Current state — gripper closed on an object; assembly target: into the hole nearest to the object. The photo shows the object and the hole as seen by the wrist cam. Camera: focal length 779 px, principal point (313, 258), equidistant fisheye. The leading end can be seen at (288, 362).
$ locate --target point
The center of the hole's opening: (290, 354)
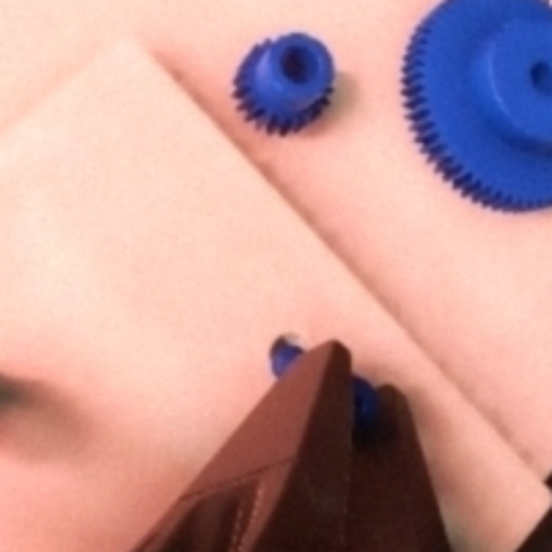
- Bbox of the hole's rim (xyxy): [270, 333, 310, 375]
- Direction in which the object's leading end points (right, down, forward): [-0.40, -0.19, 0.90]
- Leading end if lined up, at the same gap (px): (293, 354)
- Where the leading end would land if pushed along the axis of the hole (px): (286, 362)
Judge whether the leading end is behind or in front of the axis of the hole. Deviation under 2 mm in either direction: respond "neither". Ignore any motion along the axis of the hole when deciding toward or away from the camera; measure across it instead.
neither
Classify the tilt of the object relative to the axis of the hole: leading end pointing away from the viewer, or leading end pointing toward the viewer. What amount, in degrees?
Hard to tell from this view: somewhere between 46° toward and 13° away. I'd look again from closer, or from another side.
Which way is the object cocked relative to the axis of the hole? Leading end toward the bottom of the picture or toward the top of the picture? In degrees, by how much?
Hard to tell from this view: probably between 31° up and 28° down. A closer look or another angle would help.
